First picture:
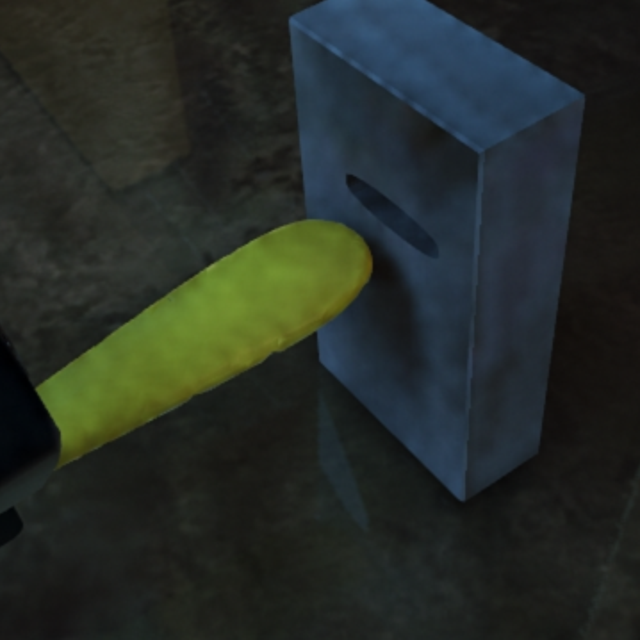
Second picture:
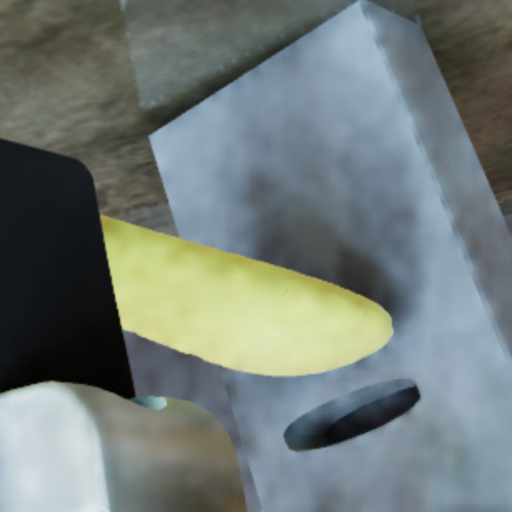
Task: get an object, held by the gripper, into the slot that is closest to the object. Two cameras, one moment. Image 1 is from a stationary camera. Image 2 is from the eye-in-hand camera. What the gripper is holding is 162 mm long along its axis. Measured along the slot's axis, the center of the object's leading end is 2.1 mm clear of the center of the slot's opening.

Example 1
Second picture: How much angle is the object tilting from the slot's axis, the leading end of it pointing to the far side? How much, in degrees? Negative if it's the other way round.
-2
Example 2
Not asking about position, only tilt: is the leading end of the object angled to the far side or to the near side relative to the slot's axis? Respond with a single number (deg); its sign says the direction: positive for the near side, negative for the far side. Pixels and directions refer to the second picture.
2
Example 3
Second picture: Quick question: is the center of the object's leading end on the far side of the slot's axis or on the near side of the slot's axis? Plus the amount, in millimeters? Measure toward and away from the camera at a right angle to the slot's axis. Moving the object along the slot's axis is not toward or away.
Near side, 2.5 mm
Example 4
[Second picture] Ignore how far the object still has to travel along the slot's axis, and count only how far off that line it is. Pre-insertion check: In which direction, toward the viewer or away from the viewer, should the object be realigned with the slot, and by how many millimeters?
Away from the viewer, 2.5 mm
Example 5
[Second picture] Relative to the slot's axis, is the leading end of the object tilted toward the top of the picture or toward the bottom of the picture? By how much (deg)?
Down, 7°
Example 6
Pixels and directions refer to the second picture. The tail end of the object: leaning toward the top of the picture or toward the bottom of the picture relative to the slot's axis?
Up
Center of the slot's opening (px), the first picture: (390, 215)
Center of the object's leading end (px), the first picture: (359, 236)
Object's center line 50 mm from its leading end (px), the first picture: (102, 401)
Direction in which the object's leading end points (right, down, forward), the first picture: [0.83, -0.53, 0.19]
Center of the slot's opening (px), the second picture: (349, 416)
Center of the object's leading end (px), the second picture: (357, 353)
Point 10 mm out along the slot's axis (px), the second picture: (310, 415)
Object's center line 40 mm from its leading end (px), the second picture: (177, 297)
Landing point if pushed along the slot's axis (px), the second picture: (365, 354)
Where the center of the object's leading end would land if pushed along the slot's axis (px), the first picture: (369, 230)
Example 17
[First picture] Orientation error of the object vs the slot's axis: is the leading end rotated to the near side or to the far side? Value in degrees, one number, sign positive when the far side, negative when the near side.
-6
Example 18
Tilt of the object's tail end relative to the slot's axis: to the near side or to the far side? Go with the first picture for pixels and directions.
Far side
